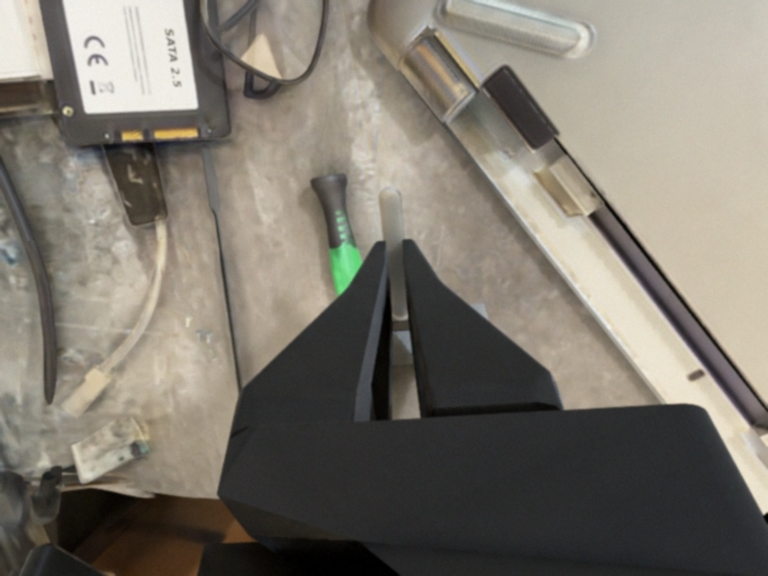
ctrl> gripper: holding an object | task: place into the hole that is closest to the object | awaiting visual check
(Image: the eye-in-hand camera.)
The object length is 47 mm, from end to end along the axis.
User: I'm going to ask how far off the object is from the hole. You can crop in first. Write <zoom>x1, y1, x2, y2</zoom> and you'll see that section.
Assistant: <zoom>340, 240, 470, 370</zoom>
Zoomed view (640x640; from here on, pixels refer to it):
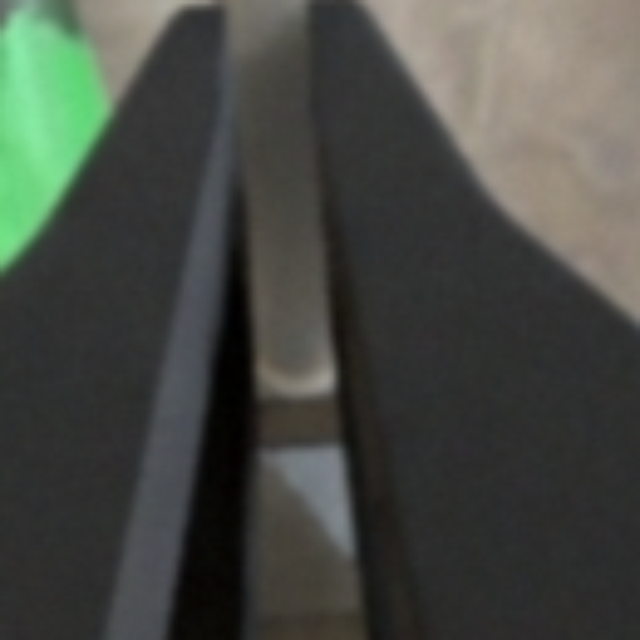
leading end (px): [303, 395]
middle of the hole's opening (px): [309, 421]
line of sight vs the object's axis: 51°
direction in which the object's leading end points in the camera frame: [0.09, 0.81, 0.58]
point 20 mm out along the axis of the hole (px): [280, 180]
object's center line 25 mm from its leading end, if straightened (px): [265, 76]
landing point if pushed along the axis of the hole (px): [308, 442]
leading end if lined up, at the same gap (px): [303, 374]
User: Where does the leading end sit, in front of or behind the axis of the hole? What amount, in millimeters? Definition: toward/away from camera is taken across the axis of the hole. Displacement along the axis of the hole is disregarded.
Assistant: in front, 2.2 mm
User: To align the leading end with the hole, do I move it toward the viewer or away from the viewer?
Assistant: away
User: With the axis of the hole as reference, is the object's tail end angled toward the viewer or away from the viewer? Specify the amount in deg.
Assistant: toward, 1°
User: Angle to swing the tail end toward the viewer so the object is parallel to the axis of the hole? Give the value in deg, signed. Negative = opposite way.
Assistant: -1
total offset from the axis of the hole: 2.2 mm
